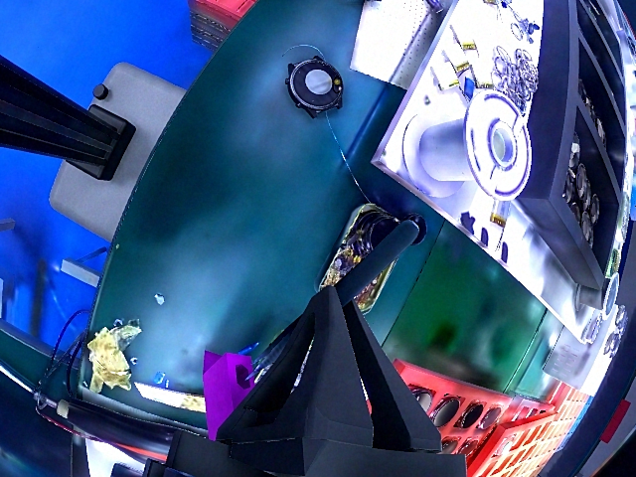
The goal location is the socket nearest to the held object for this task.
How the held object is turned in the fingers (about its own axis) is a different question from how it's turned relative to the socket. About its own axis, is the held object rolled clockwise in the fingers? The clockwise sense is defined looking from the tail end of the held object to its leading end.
yes

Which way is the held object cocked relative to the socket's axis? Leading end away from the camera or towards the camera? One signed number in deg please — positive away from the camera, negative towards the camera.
+2

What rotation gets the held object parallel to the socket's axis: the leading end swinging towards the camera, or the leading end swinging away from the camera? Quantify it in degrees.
2° towards

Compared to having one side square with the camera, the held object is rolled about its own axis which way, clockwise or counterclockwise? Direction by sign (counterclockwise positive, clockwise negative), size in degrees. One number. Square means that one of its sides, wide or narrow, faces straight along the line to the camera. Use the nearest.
+24

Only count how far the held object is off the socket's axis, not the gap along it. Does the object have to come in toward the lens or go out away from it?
in
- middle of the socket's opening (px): [242, 376]
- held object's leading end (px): [248, 372]
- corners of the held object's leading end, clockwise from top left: [250, 363], [252, 364], [245, 380], [244, 379]
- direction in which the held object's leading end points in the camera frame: [-0.60, 0.66, 0.45]
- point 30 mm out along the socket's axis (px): [265, 358]
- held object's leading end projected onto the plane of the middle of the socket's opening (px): [244, 375]
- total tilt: 2°
